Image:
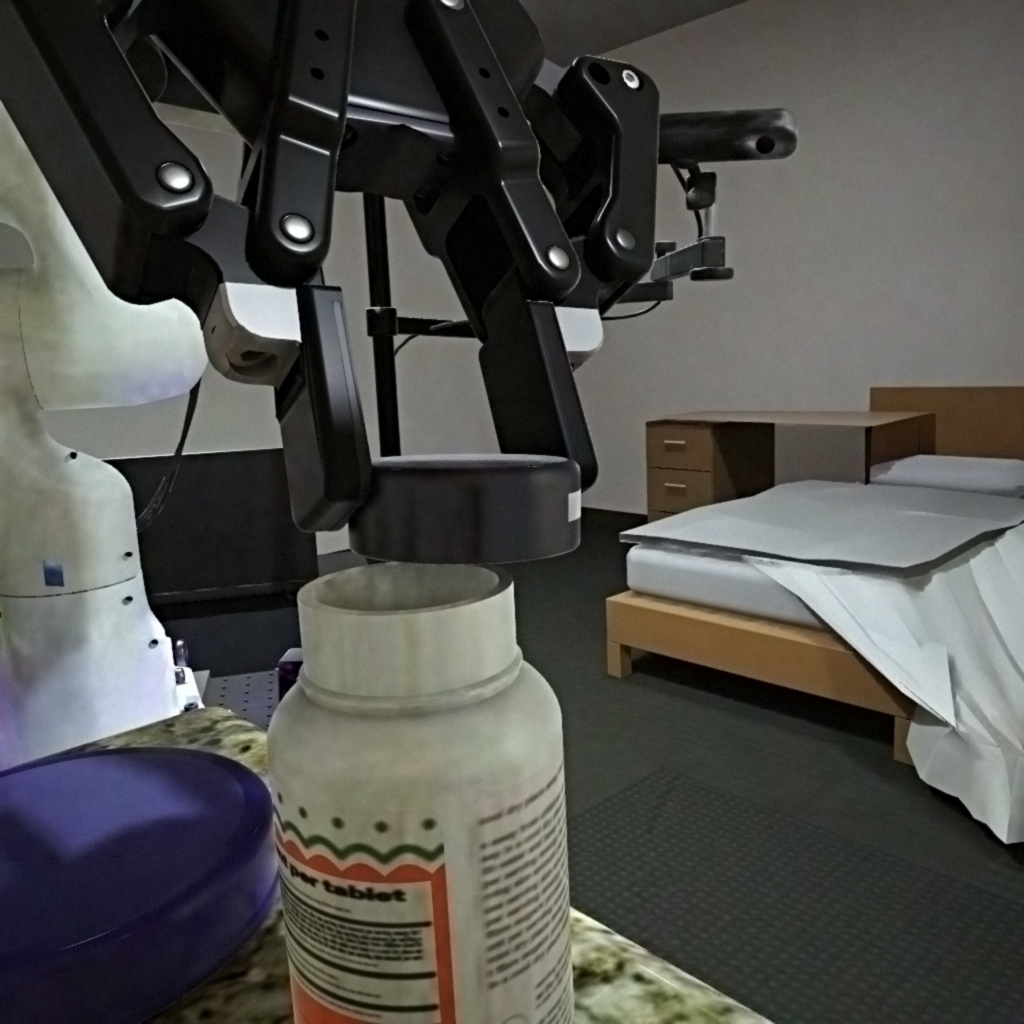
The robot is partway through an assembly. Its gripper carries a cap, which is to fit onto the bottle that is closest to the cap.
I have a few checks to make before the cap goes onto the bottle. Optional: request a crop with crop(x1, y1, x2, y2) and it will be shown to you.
crop(140, 210, 710, 780)
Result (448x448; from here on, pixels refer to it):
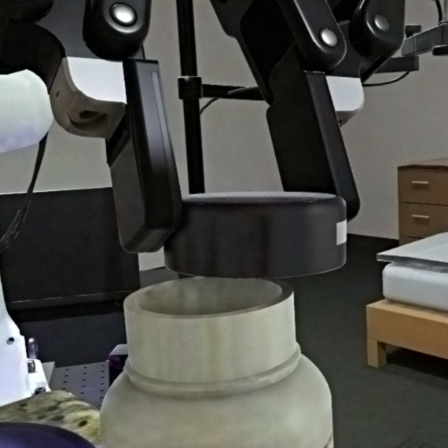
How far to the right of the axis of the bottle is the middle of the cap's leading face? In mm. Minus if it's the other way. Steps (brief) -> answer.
Bottom at (255, 263), bottle at (209, 294)
Gap along the axis ≈ 4.9 mm
Pushed straight on, it lands at (257, 284)
Its miss has a component of 48.1 px to the right
Scale that way ≈ 4.61 px/mm
Offset = 48.1 / 4.61 = 10.4 mm
So: 10.4
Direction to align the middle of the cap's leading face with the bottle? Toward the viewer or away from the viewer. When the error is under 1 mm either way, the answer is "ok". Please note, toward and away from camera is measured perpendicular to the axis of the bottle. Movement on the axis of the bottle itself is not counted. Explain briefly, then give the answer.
Bottom at (255, 263), bottle at (209, 294)
Gap along the axis ≈ 4.9 mm
Pushed straight on, it lands at (257, 284)
Its miss has a component of 6.1 px away from the viewer
Scale that way ≈ 1.12 px/mm
Offset = 6.1 / 1.12 = 5.4 mm
So: toward
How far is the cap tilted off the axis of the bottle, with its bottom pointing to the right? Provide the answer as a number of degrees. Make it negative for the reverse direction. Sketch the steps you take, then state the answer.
Bottom at (255, 263)
10 mm back along its center line: (255, 218)
If it were straight, that would be at (253, 218)
The difference has a component of 2.1 px to the right
At about 4.57 px/mm, that's 2.1 / 4.57 = 0.5 mm
Its tail end leans asin(0.5 / 10) = 3° that way, so its bottom points to the left
So: -3
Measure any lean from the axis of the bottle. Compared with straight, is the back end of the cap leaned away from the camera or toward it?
Away from the camera
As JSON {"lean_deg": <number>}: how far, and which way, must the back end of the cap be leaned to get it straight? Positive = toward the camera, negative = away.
{"lean_deg": 3}
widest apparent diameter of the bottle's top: 170 px
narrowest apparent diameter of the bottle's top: 42 px
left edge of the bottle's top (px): (123, 300)
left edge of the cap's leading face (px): (164, 265)
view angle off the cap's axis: 81°
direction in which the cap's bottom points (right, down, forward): [0.01, 0.99, 0.12]
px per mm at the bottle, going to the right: 4.7
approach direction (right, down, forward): [0.05, 0.98, 0.18]
